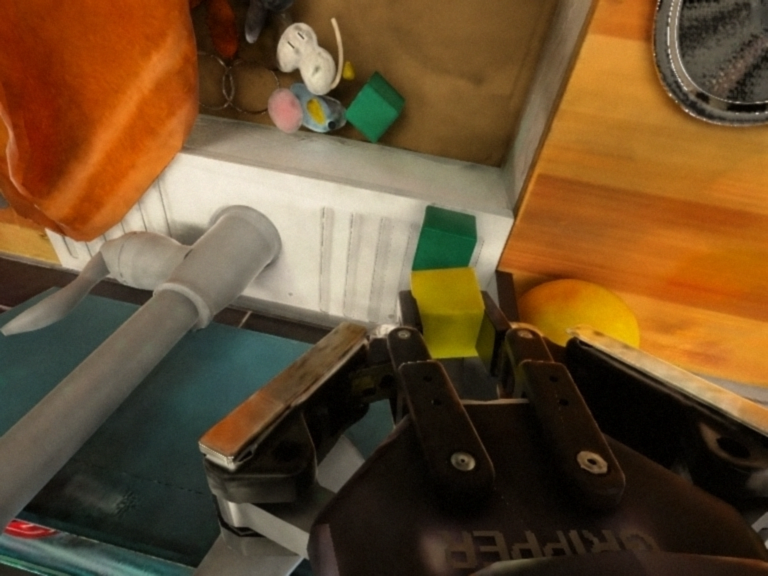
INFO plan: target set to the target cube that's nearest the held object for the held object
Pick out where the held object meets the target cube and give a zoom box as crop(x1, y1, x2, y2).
crop(320, 170, 510, 360)
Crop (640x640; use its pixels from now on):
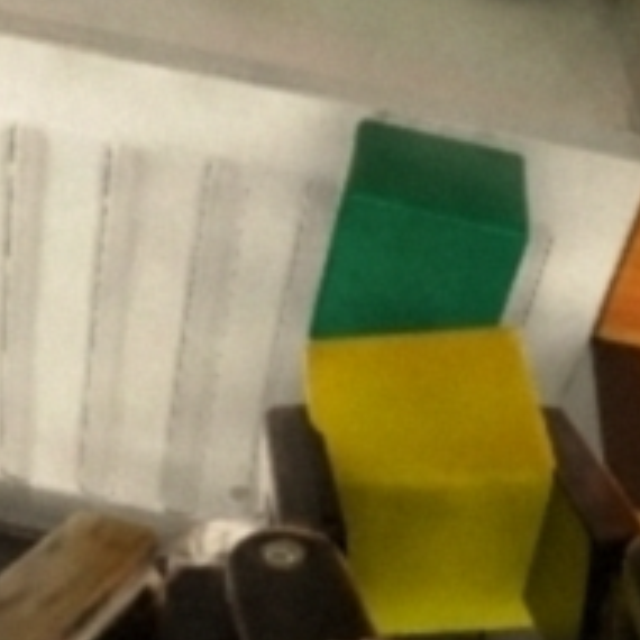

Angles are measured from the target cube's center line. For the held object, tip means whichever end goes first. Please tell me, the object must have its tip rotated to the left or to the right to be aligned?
To the right.

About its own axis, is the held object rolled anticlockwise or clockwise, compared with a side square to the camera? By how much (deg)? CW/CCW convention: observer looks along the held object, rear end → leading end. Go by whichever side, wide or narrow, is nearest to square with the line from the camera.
clockwise, 9°

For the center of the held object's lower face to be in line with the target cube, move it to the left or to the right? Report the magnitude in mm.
left, 0.7 mm

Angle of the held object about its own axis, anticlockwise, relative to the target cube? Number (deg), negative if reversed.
14

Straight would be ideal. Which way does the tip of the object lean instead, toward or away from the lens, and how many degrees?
Toward the lens, 5°

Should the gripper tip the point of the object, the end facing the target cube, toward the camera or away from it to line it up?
Away from it

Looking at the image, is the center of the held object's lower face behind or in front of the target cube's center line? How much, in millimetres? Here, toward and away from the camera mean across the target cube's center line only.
behind, 3.7 mm

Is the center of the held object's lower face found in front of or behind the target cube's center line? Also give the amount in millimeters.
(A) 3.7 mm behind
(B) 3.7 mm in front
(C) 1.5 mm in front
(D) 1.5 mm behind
A

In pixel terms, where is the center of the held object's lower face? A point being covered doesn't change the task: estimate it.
[407, 409]

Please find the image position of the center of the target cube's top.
[414, 293]

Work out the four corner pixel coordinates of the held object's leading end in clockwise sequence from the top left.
[303, 335], [517, 320], [502, 476], [310, 488]

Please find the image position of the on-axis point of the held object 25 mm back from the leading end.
[431, 538]

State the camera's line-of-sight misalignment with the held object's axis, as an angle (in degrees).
43°

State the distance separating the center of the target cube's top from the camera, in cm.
20.1 cm

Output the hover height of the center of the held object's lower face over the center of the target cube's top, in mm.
25.5 mm

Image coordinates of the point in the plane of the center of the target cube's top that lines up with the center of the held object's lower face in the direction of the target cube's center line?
[416, 313]
